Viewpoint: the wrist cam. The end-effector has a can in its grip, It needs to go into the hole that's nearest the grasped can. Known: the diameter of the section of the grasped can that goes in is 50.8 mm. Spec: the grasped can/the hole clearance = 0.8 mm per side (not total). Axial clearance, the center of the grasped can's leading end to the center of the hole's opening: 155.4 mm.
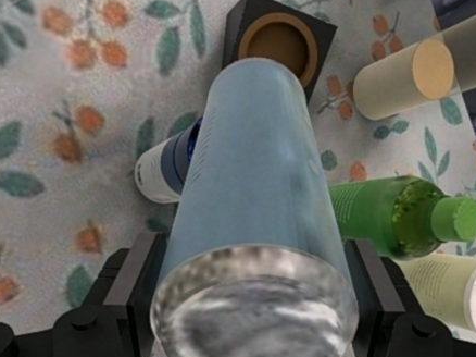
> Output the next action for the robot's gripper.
Swing the can's back end 8 degrees up in the image, pivoting on its leading end. Move the can 18.8 mm right and 2.6 mm up in the image. Then slide it straight in.
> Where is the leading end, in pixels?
(256, 109)
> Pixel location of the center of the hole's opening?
(278, 58)
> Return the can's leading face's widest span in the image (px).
99 px
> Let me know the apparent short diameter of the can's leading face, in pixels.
97 px
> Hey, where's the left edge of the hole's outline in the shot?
(245, 58)
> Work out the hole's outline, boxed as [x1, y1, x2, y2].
[245, 21, 310, 92]
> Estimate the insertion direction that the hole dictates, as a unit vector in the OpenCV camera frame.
[-0.04, -0.56, 0.83]
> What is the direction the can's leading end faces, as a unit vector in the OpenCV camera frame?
[-0.02, -0.67, 0.74]
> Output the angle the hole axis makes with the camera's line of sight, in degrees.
8 degrees
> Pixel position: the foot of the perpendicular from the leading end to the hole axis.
(293, 104)
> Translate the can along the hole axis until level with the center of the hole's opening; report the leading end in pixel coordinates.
(254, 62)
